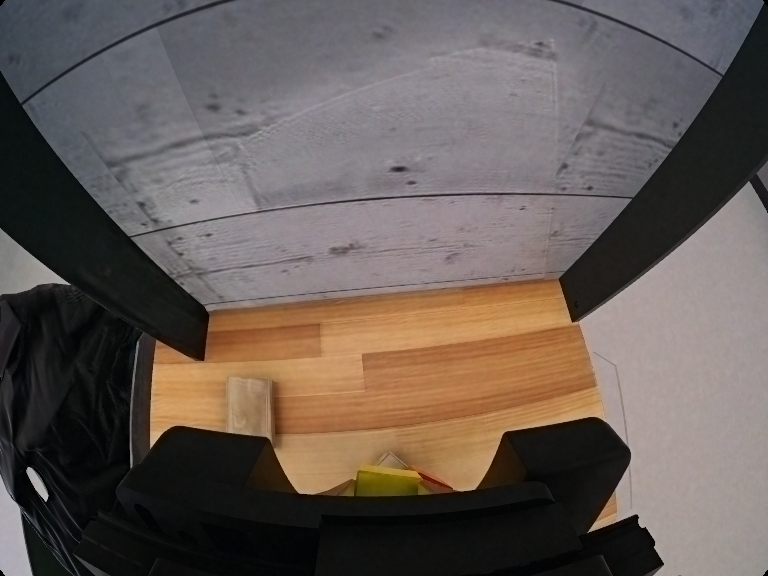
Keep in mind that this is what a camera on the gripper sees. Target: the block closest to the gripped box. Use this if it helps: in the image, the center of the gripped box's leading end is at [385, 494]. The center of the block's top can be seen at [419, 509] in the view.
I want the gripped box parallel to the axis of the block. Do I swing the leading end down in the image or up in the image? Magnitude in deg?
0 degrees

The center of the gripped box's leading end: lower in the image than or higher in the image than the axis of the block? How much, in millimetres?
9.9 mm higher
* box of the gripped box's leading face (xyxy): [353, 463, 417, 523]
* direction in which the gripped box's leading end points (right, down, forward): [0.00, 0.43, 0.90]
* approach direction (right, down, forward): [-0.01, 0.42, 0.91]
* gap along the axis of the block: 3.6 mm
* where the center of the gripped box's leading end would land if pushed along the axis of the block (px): [385, 493]
